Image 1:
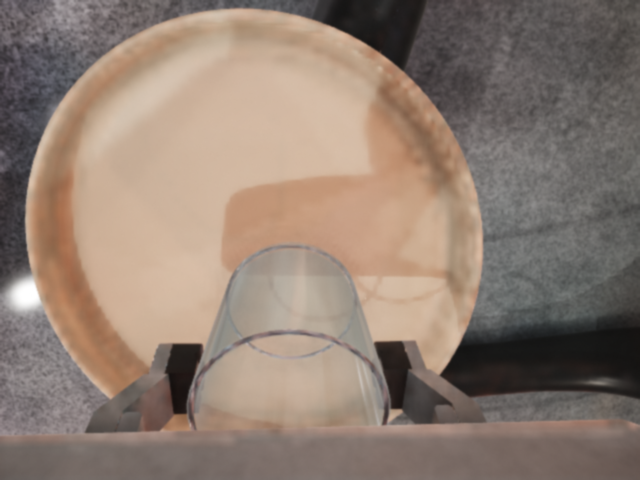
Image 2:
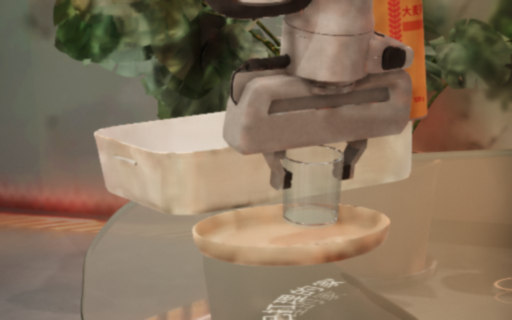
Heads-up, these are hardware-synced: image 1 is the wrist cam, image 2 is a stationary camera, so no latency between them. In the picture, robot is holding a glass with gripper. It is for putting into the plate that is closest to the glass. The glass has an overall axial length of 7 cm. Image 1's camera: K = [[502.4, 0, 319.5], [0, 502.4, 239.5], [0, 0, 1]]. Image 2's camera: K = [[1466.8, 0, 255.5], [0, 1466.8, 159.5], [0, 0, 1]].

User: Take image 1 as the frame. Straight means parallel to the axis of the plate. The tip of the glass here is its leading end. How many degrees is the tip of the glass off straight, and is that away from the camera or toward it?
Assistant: 10°, toward the camera
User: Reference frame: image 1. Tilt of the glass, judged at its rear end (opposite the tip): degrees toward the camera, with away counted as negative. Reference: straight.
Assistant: -10°
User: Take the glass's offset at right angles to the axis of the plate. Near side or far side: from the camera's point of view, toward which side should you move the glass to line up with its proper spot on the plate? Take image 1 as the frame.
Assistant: Near side
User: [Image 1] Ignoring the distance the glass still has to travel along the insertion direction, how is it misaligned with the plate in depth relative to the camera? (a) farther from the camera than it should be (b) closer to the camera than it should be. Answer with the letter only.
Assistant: a
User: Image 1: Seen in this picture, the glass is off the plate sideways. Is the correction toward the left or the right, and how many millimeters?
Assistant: Toward the left, 15 mm
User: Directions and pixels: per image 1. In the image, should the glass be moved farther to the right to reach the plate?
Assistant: No
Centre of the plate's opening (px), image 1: [260, 258]
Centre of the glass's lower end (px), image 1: [291, 299]
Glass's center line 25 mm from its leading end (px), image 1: [291, 331]
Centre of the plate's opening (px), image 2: [290, 224]
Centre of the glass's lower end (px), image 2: [310, 219]
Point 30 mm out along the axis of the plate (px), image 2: [288, 195]
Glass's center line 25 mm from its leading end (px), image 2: [311, 196]
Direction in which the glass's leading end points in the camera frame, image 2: [-0.03, 0.95, 0.32]
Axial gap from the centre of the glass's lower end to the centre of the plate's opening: 5 mm
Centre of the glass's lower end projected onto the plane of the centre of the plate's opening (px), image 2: [310, 224]
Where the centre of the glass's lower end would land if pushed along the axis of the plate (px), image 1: [291, 295]
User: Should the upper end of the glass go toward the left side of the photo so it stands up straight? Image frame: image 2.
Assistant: Yes
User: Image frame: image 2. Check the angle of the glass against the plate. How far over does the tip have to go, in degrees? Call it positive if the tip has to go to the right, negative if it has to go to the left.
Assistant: +5°
